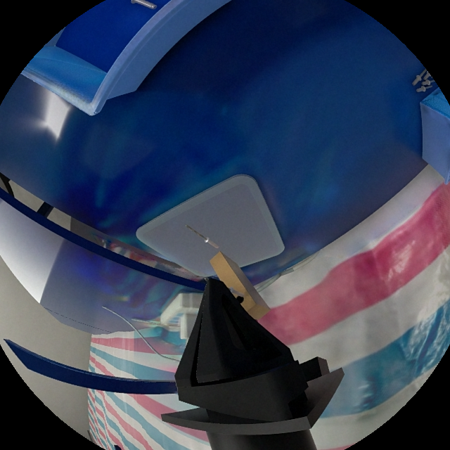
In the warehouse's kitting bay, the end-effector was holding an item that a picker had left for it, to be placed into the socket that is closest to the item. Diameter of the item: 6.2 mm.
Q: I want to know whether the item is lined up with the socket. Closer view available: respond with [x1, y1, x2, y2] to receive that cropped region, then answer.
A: [170, 250, 270, 350]
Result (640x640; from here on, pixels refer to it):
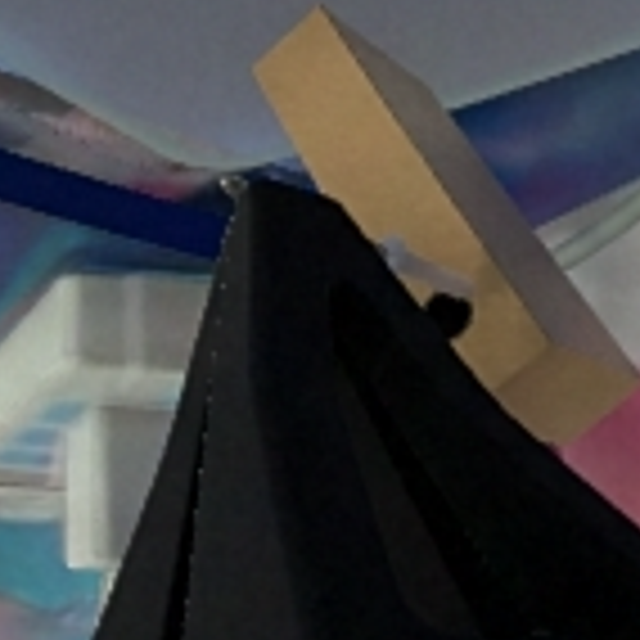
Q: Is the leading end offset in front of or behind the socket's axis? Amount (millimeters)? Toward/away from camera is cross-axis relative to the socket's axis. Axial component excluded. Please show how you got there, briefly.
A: Leading end at [471, 291], socket at [446, 314]
Gap along the axis ≈ 2.0 mm
Pushed straight in, it lands at [477, 294]
Its miss has a component of 19.5 px toward the viewer
Scale that way ≈ 5.84 px/mm
Offset = 19.5 / 5.84 = 3.3 mm
Answer: 3.3 mm in front
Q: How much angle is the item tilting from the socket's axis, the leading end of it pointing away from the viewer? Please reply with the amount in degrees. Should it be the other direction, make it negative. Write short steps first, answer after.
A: If it were straight, the item would be seen about 31° from end-on
It's seen about 43° from end-on
Its tail end leans 43 - 31 = 12° away from the viewer, so its leading end points toward the viewer
Answer: -12
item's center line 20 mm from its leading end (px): [375, 250]
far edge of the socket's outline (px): [427, 306]
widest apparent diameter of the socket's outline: 49 px
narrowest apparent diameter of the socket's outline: 42 px
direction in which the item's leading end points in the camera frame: [0.69, 0.52, 0.50]
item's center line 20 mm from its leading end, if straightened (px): [398, 257]
